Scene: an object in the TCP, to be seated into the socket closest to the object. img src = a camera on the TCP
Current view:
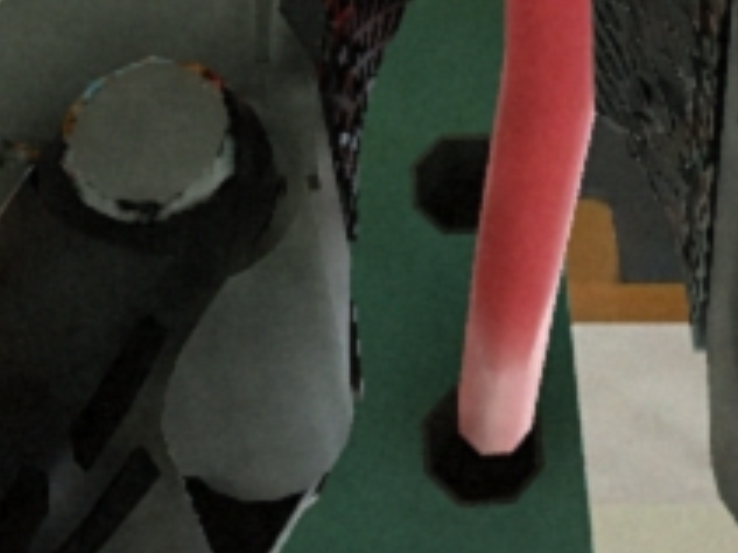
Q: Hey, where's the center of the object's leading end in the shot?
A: (494, 415)
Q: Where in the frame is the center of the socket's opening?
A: (482, 443)
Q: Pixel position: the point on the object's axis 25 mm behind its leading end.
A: (494, 322)
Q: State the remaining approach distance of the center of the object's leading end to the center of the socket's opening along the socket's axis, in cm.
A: 0.79 cm
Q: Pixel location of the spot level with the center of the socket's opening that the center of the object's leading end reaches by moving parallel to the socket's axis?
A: (495, 442)
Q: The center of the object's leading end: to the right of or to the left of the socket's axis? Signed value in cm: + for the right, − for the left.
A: +0.16
